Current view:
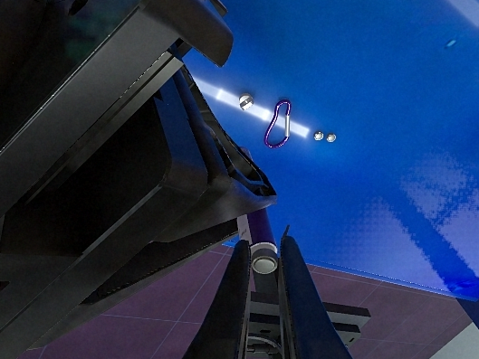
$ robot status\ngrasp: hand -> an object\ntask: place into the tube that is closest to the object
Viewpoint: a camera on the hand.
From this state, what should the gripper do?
Tilt the object's rear end 11° right and 5° away from the camera, pivoting on its leading end. Shift the object 1 mm left and 6 mm away from the camera. Then push it straight in.

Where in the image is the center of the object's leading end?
[264, 257]

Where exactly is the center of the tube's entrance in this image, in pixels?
[260, 254]

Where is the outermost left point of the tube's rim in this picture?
[245, 258]

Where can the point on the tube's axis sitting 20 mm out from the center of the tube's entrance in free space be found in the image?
[272, 312]

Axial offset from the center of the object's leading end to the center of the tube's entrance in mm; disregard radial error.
6 mm

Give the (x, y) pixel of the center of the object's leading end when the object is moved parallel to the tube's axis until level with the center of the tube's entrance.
[261, 242]

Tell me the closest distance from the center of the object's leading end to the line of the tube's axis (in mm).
6
